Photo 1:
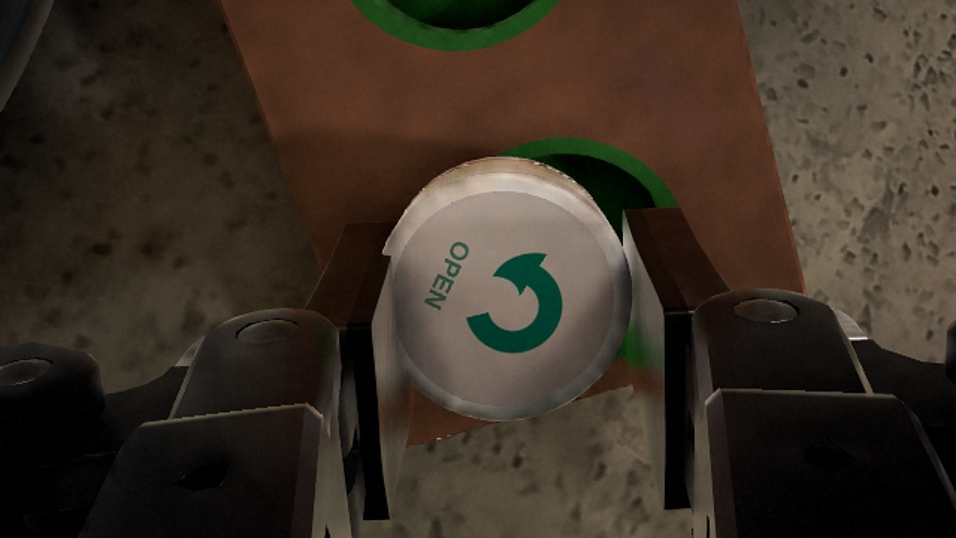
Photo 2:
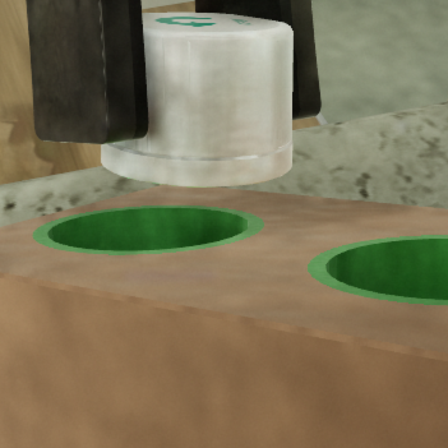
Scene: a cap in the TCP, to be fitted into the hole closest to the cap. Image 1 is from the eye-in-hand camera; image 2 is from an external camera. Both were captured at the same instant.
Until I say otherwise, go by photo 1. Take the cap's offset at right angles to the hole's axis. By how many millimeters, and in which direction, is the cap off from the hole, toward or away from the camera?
2.4 mm toward the camera

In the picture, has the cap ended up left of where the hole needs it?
Yes

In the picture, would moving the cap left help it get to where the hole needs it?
No

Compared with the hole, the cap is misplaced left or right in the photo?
Left

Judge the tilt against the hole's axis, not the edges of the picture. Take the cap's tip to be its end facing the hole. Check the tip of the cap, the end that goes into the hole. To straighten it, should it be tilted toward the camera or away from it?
Toward the camera

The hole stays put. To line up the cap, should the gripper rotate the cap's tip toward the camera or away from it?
Rotate the tip 6.5° toward the camera.
